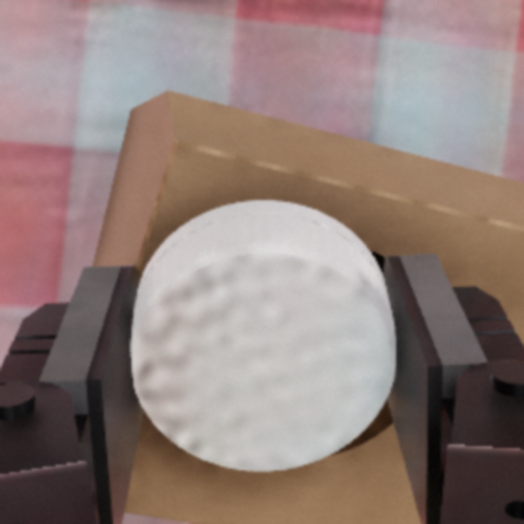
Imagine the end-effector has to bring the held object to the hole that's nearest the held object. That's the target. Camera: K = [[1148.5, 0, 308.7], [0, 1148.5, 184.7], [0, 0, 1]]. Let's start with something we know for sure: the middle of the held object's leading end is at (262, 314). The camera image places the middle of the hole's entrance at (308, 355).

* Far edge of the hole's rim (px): (333, 455)
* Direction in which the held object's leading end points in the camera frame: [-0.06, -0.41, 0.91]
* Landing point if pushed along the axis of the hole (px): (258, 295)

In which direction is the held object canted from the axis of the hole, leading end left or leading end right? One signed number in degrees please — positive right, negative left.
5.5
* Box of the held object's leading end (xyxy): [135, 199, 388, 419]

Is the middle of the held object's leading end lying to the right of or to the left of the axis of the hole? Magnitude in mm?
Left, 4.9 mm

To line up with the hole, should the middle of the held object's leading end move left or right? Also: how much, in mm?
Right, 4.9 mm
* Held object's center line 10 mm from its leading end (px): (264, 352)

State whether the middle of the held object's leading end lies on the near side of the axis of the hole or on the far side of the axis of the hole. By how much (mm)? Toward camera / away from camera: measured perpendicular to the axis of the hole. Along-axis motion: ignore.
Near side, 12.0 mm
